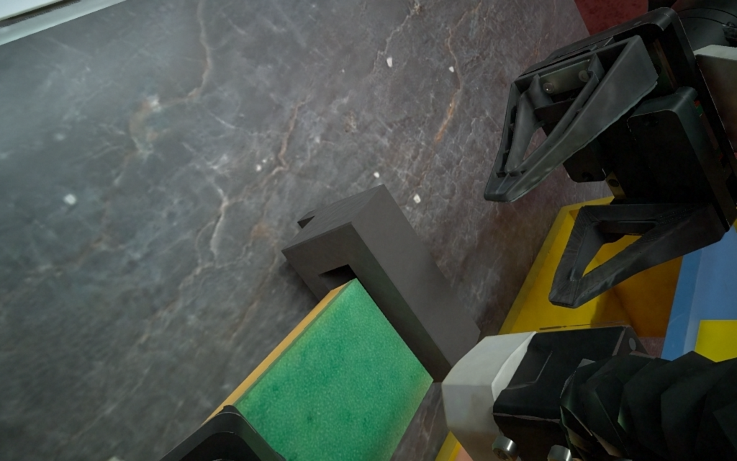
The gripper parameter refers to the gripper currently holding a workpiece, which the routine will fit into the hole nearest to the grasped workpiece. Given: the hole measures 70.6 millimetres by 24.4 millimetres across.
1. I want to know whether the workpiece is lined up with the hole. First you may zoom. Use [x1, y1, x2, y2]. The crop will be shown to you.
[230, 91, 600, 461]
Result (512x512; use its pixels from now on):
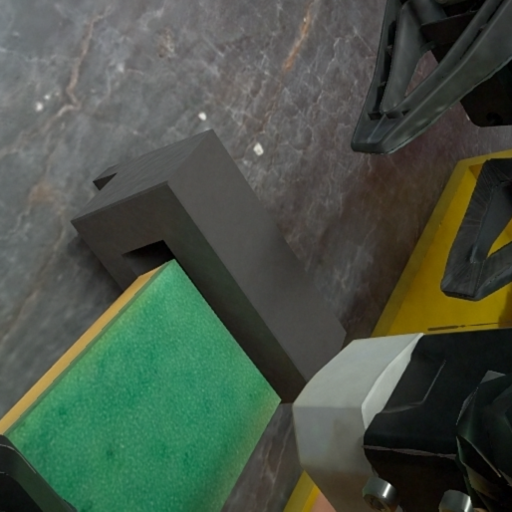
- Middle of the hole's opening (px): [192, 315]
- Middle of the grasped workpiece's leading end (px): [210, 336]
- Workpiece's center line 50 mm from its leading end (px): [136, 437]
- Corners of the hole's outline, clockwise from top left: [120, 253], [163, 239], [263, 377], [217, 381]
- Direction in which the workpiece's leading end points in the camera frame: [0.50, -0.49, 0.71]
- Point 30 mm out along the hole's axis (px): [156, 373]
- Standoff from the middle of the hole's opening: 4.7 mm
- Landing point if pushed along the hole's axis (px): [215, 327]
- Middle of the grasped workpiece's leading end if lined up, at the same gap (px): [186, 324]

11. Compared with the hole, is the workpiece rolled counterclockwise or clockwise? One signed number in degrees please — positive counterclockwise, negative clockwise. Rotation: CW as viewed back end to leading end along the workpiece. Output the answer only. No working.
7

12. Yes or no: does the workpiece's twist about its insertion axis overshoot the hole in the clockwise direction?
No

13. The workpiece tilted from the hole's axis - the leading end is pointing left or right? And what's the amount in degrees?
Right, 5°

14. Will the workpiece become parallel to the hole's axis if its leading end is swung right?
No

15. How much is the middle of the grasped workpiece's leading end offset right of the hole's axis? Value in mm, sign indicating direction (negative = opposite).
9.9

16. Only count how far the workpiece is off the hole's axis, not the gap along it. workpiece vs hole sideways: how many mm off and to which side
9.9 mm, right
